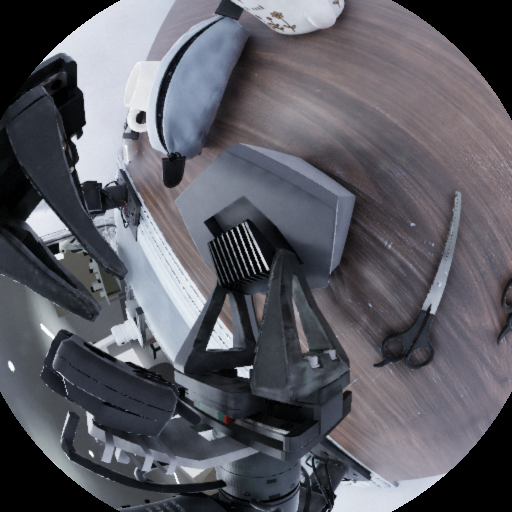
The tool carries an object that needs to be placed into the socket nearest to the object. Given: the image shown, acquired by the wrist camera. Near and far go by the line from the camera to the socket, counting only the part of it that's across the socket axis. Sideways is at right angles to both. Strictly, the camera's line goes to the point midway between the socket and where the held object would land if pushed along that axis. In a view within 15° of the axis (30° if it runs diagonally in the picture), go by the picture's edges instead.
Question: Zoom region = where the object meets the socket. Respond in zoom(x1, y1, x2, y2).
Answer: zoom(160, 120, 360, 320)
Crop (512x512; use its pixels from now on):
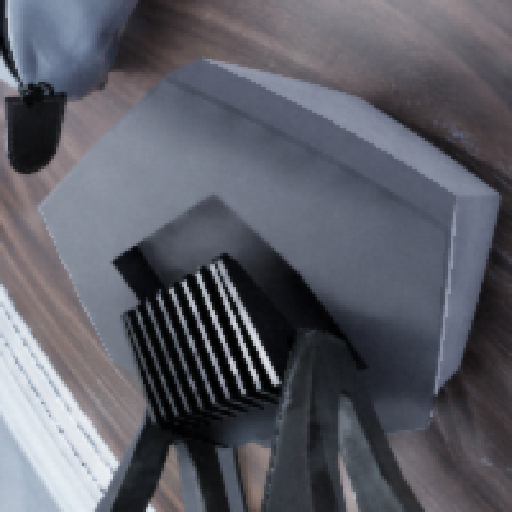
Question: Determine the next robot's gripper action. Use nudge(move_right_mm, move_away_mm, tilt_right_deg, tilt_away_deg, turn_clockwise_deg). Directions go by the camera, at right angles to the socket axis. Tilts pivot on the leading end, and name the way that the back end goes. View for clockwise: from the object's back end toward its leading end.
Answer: nudge(-7.7, -7.1, 0, 6, 1)
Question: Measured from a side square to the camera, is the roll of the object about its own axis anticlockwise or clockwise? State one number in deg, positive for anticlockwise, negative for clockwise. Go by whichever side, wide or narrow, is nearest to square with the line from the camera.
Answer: -28
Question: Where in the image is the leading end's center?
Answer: (235,356)
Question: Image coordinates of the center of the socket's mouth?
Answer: (227,314)
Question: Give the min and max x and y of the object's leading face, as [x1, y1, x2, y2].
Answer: [128, 250, 355, 432]
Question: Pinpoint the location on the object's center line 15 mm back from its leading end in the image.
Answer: (213,395)
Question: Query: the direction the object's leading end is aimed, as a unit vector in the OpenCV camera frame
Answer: [0.36, -0.64, 0.68]
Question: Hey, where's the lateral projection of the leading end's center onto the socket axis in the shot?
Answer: (219,326)
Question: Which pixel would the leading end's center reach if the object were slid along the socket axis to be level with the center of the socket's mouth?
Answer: (243,343)
